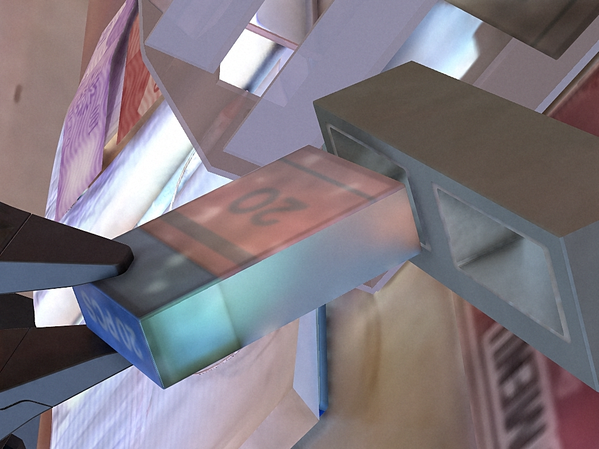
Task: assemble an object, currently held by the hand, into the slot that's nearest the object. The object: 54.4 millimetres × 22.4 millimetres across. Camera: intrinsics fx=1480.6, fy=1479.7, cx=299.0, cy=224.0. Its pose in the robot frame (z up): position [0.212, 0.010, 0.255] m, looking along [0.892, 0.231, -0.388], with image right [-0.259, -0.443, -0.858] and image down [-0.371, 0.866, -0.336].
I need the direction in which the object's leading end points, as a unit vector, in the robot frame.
[0.27, -0.65, -0.71]

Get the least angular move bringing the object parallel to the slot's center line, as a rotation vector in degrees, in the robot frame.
[-1, 6, -6]

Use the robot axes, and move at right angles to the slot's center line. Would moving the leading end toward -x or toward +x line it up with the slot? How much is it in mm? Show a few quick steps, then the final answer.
Move toward the bottom of the picture ≈ -1.9 mm, along [-0.44, 0.62, -0.65]
Move further from the camera ≈ 3.8 mm, along [0.89, 0.40, -0.22]
x: -1.9 × -0.44 + 3.8 × 0.89 = 4.2 mm
=> +x, 4.2 mm

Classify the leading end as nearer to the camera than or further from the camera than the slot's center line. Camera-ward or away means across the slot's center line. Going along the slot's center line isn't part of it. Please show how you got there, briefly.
Leading end at [363, 196], slot at [375, 183]
Gap along the axis ≈ 6.3 mm
Pushed straight in, it lands at [381, 187]
Its miss has a component of 3.8 px nearer to the camera
Scale that way ≈ 1.0 px/mm
Offset = 3.8 / 1.0 = 3.8 mm
=> nearer

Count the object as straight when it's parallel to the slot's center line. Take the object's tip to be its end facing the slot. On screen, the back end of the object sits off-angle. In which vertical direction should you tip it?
Up

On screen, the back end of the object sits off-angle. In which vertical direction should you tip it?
Up

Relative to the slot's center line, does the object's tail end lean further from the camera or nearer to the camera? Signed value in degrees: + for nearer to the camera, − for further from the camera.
8

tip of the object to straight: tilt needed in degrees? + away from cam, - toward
-8°

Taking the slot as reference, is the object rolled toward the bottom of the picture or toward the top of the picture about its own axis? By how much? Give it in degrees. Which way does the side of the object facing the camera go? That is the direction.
down, 2°
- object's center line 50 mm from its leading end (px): [219, 268]
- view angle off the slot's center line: 73°
